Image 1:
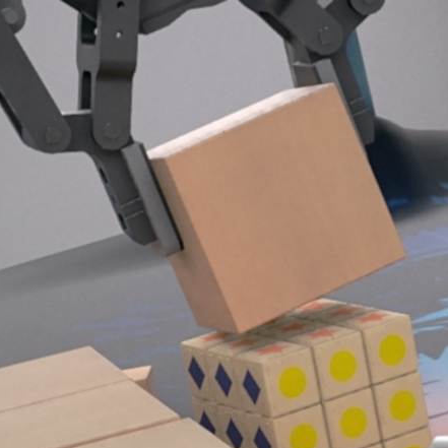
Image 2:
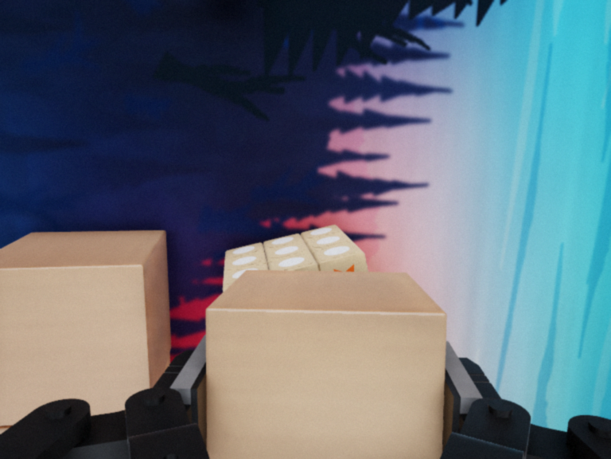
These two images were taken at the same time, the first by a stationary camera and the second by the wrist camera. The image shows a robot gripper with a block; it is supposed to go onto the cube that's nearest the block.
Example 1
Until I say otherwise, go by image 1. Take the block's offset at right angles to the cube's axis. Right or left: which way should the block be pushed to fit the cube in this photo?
It should be pushed to the left.
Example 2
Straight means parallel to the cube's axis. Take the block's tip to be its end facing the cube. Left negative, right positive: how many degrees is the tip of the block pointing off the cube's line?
12.2°
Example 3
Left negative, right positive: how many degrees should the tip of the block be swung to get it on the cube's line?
-12.2°
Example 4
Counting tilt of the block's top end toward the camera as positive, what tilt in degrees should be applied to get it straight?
4.3°
